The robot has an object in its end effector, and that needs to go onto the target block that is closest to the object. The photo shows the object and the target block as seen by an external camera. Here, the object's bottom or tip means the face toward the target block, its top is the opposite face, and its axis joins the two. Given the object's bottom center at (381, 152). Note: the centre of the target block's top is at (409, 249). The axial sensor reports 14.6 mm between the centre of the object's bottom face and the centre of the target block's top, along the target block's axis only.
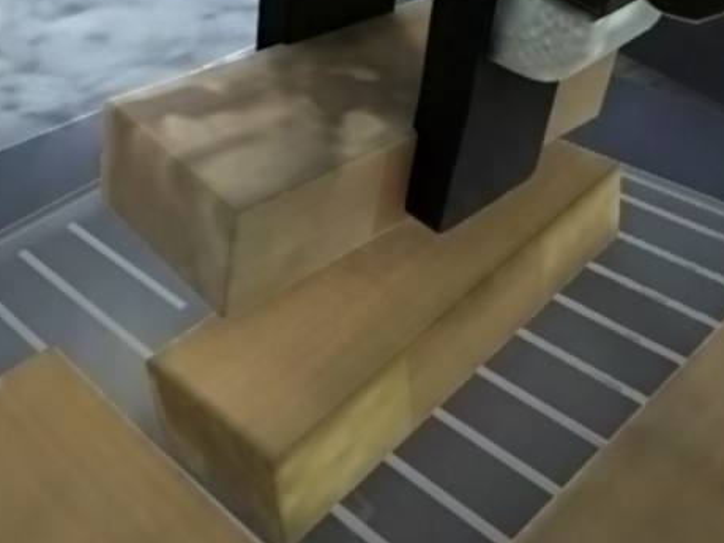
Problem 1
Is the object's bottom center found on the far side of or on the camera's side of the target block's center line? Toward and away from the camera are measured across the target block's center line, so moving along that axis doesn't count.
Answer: far side
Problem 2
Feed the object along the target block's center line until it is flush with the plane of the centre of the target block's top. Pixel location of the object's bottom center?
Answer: (388, 236)
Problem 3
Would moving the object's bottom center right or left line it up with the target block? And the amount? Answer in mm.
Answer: 2.9 mm right
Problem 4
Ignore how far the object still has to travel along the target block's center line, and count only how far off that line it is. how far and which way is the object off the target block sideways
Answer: 2.9 mm left
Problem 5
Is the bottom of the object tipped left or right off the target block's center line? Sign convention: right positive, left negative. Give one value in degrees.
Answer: -13
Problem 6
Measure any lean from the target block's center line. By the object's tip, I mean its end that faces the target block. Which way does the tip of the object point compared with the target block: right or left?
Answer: Left
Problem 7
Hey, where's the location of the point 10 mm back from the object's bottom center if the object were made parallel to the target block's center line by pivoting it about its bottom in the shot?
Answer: (376, 91)
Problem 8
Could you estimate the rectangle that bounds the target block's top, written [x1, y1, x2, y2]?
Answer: [138, 112, 626, 470]
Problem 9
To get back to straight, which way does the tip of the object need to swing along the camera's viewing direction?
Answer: Toward the camera
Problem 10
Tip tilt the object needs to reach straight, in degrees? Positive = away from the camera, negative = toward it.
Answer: -2°
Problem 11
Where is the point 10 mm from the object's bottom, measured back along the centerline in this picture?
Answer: (393, 93)
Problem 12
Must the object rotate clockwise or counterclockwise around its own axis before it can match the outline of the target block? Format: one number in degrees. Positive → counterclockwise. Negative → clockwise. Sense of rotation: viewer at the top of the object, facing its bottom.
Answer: 1
